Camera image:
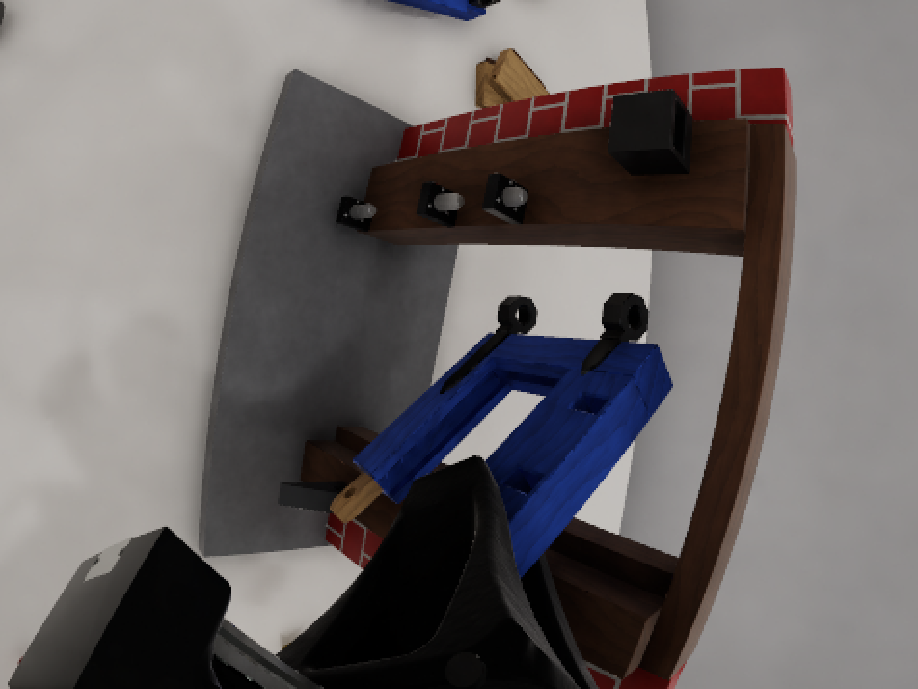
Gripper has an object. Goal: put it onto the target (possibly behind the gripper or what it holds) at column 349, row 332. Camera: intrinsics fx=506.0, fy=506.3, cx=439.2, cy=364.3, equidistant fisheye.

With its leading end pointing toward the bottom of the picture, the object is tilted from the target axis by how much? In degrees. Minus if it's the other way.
1
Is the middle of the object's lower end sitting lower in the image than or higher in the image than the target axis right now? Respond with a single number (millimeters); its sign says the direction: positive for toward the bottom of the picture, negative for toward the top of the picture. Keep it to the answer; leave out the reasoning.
20.5
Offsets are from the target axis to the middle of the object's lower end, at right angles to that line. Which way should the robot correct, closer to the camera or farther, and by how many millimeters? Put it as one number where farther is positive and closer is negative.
-8.0 mm
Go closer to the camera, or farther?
Closer.
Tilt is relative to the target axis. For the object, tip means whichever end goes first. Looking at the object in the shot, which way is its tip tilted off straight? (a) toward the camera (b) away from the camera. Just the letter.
b
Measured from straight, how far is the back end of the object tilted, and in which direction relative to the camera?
14°, toward the camera
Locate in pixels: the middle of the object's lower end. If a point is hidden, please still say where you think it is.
(435, 408)
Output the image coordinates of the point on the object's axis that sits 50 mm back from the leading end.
(517, 434)
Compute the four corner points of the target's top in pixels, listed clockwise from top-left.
(294, 67), (476, 159), (402, 536), (202, 558)
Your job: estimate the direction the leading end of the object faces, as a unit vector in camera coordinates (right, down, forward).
[-0.50, -0.09, 0.86]
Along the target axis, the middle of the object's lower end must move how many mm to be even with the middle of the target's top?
59.1 mm
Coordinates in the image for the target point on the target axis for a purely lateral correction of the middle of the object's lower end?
(435, 351)
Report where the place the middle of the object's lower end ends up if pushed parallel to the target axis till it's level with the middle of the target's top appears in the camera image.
(350, 379)
